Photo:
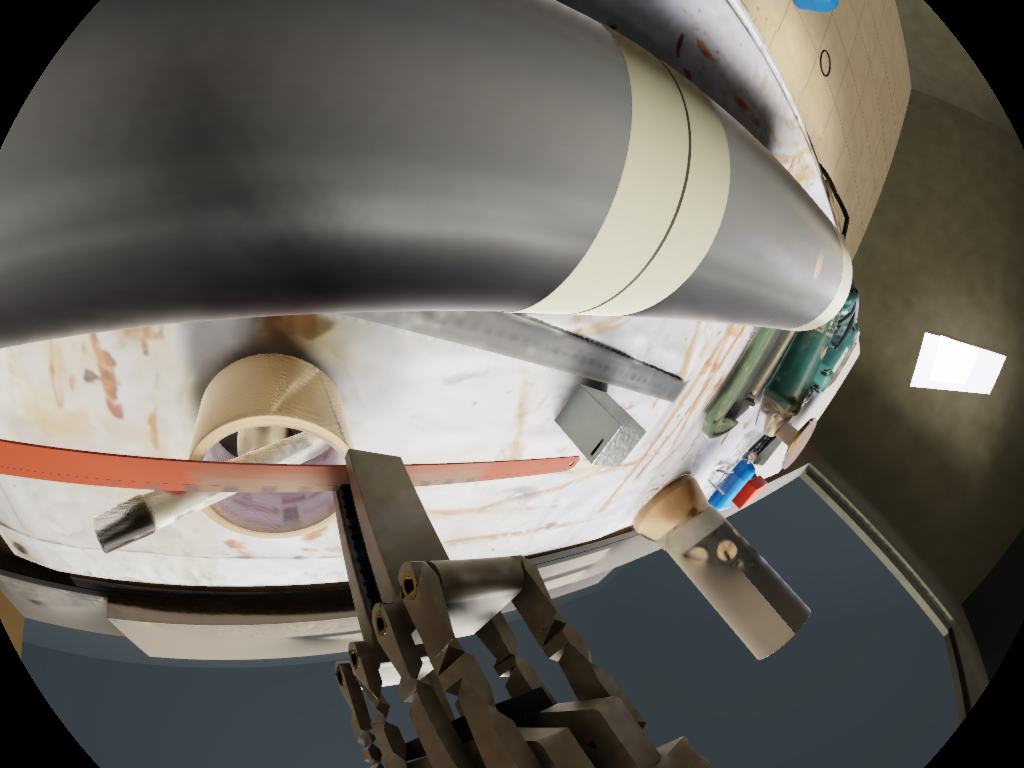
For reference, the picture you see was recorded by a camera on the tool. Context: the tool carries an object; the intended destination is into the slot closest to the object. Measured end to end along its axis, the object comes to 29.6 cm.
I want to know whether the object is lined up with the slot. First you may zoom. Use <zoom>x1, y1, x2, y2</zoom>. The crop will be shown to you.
<zoom>520, 400, 640, 520</zoom>
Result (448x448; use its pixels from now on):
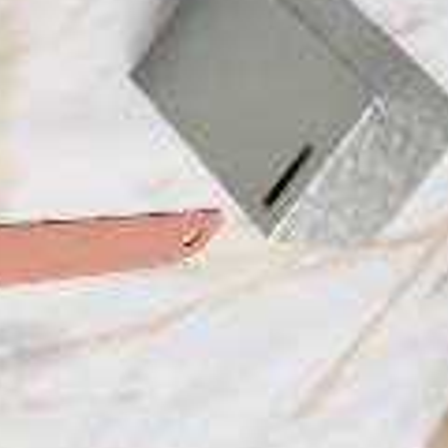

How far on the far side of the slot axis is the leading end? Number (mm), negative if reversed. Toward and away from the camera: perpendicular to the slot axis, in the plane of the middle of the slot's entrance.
-7

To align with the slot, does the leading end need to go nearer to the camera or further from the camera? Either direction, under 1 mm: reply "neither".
further

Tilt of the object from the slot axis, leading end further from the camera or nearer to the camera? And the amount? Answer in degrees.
further, 9°

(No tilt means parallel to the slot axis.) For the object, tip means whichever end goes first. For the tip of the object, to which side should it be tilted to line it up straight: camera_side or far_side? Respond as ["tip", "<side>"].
["tip", "camera_side"]

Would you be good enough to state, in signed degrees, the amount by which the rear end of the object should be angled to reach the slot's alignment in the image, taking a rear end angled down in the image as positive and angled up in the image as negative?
-5°

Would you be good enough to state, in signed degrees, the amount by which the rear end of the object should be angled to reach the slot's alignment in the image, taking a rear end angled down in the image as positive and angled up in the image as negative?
-5°
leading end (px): [211, 234]
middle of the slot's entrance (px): [287, 177]
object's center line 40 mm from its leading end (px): [79, 247]
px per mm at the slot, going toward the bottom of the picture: 5.2
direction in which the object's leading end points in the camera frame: [0.63, 0.12, 0.77]
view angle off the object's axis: 30°
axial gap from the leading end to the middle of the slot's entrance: 30 mm
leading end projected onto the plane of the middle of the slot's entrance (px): [309, 242]
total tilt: 10°
